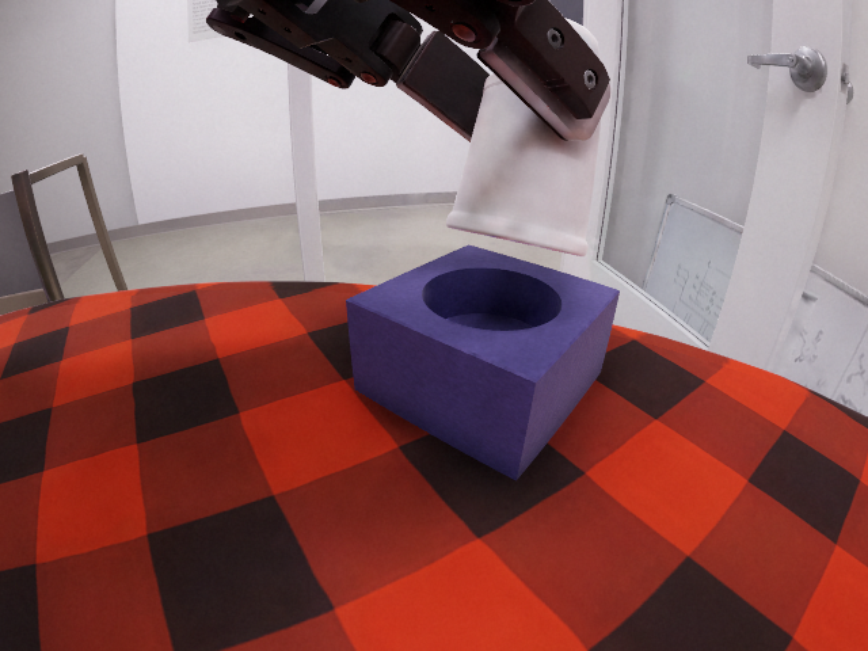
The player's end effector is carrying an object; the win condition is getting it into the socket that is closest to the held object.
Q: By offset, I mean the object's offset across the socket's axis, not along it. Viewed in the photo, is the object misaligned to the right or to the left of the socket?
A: Right
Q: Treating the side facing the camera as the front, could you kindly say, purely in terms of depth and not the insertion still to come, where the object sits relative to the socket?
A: In front of it
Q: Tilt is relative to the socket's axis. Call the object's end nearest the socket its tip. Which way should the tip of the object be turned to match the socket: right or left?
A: Right
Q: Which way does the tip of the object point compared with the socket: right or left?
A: Left
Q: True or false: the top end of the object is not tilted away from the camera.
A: False
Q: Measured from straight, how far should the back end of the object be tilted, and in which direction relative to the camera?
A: 19°, toward the camera
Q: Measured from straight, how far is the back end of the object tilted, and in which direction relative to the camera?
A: 19°, away from the camera
